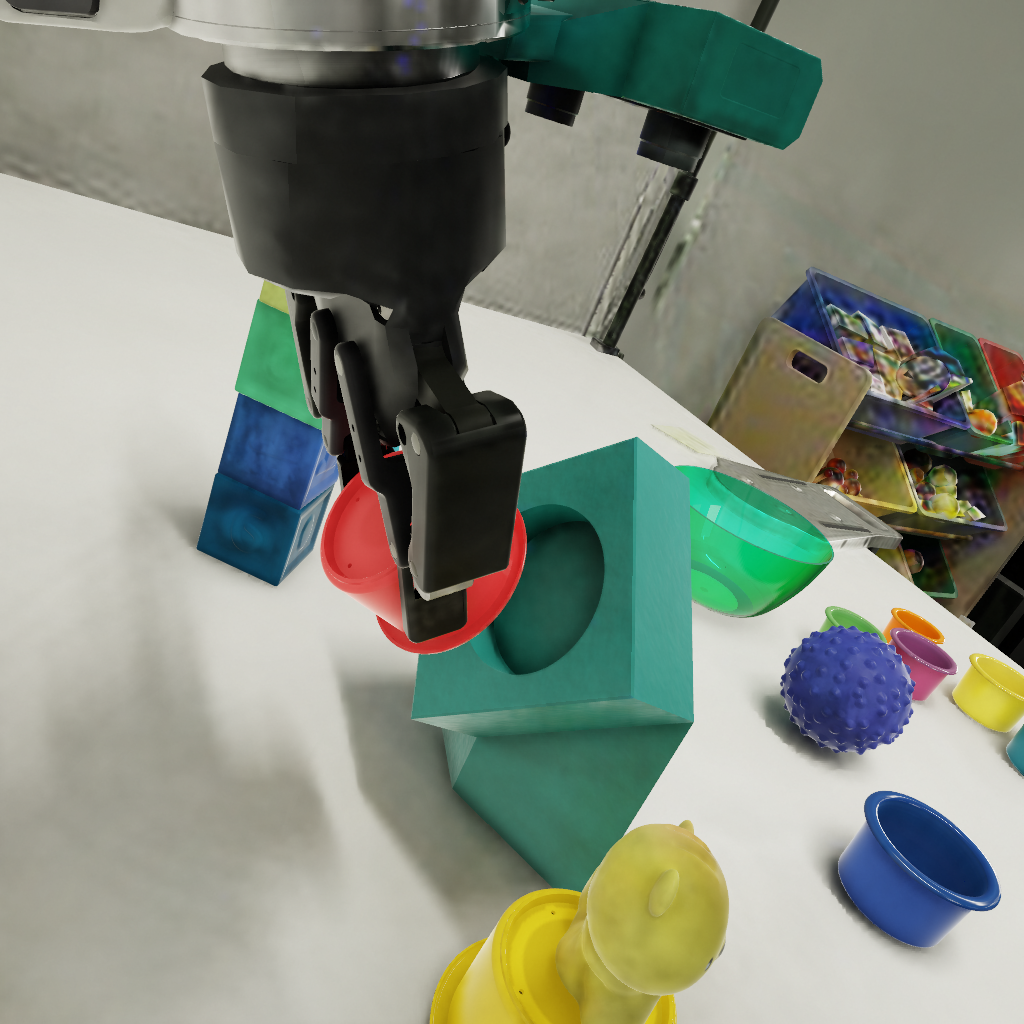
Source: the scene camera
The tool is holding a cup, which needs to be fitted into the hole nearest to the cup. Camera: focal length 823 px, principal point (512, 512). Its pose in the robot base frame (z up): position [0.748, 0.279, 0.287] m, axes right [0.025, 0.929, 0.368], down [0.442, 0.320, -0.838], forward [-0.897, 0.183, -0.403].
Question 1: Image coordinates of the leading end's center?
(450, 568)
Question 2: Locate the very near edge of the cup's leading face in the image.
(512, 600)
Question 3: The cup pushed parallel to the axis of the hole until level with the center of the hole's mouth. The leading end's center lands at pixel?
(519, 601)
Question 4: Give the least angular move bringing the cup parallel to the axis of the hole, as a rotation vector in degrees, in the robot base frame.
[8, 4, 0]
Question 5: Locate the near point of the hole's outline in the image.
(593, 616)
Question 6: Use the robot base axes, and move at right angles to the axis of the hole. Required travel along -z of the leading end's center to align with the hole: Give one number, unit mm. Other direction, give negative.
-7.2
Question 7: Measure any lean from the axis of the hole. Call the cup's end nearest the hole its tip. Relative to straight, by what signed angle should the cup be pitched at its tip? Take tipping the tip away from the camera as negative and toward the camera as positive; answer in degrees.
+3°
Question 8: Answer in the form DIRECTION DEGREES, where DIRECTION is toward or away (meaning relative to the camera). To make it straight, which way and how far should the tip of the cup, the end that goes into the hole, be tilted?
toward 3
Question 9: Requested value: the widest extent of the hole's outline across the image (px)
178 px
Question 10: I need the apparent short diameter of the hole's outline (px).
129 px
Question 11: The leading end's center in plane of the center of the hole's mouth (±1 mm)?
No
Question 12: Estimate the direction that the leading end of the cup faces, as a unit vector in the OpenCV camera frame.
[0.53, 0.48, 0.70]
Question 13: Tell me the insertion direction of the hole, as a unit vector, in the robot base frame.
[-0.43, 0.83, -0.35]
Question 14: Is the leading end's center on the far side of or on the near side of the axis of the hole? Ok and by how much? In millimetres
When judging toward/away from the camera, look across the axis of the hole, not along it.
Far side, 2.1 mm
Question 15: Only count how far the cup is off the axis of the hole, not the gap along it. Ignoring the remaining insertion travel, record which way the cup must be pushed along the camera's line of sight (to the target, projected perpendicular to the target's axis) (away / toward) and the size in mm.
Toward, 2.1 mm
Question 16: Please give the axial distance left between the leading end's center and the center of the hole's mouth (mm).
41.8 mm
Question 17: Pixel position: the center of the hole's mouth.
(530, 586)
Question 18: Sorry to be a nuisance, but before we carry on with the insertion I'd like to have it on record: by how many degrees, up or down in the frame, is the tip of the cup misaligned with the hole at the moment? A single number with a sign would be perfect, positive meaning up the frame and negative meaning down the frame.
-8°
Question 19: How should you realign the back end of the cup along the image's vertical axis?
Tilt it down
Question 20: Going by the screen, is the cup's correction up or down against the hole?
The correction is up on the screen.
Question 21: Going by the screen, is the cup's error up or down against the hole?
The error is down on the screen.
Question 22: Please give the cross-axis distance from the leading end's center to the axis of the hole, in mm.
7.7 mm
